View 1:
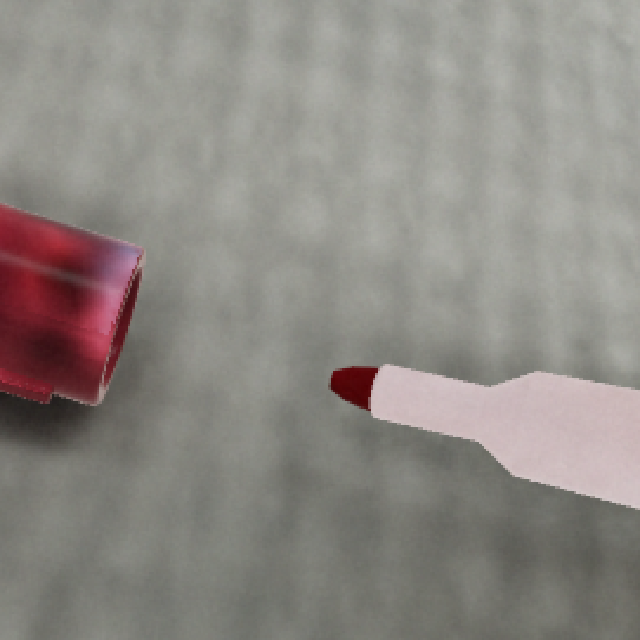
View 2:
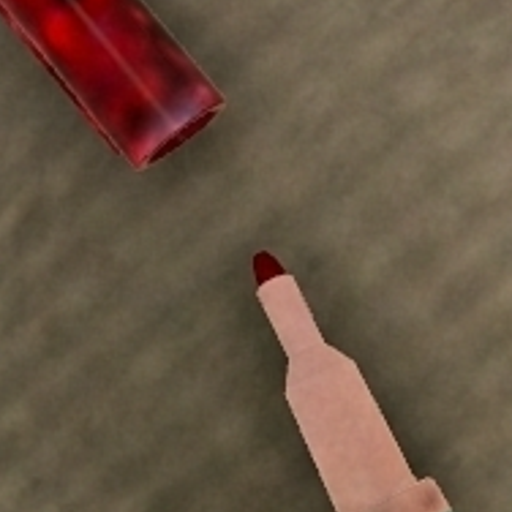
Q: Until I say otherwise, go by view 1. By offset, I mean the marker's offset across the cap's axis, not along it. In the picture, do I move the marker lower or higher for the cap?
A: Move it lower in the picture.
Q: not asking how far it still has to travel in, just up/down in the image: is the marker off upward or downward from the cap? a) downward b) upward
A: b
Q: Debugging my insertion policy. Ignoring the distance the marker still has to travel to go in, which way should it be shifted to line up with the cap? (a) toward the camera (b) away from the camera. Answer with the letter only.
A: b
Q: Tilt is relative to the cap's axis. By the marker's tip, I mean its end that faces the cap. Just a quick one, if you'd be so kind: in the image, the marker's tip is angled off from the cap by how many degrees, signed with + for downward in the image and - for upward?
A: +4°
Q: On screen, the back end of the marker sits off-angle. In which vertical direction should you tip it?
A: Down
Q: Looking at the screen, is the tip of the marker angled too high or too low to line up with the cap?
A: Too low
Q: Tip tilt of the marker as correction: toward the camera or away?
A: As correction, the tip should be tilted 21° toward the camera.
